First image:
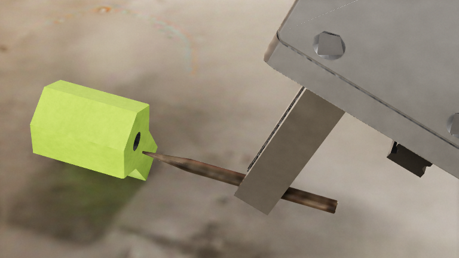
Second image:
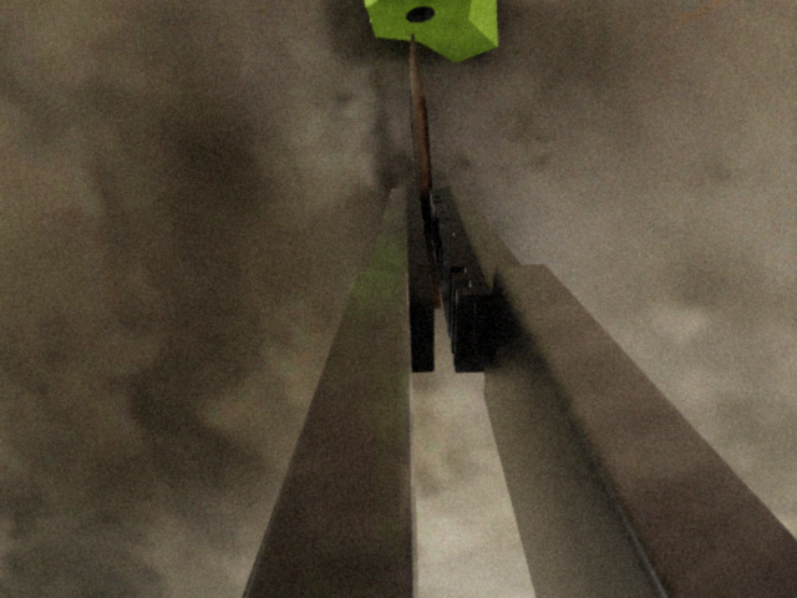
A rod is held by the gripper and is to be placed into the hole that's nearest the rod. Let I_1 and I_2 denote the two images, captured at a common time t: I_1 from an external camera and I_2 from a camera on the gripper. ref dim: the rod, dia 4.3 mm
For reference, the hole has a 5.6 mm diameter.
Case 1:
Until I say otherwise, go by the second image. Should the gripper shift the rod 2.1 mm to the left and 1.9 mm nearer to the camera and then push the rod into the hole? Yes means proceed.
No. That move goes the wrong way. Move the rod 2.1 mm to the right and 1.9 mm nearer to the camera. Then slide it straight in.
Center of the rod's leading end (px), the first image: [142, 152]
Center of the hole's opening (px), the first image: [136, 141]
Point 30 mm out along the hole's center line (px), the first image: [224, 166]
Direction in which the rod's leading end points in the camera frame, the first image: [-0.95, -0.26, 0.17]
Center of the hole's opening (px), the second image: [420, 14]
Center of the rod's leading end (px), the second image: [412, 34]
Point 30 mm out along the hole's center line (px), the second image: [431, 156]
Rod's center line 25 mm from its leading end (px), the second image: [421, 148]
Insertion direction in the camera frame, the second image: [-0.10, -0.97, -0.21]
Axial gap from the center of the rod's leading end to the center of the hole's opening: 2.8 mm
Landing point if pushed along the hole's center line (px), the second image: [411, 21]
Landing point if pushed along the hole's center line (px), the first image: [134, 149]
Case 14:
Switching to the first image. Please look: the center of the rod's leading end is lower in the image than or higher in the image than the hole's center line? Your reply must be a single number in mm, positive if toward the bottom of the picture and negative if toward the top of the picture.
2.9
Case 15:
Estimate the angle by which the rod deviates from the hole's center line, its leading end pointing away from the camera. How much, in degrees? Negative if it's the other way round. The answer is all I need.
1
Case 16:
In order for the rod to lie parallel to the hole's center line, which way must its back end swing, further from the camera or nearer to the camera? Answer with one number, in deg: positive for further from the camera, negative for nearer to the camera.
1
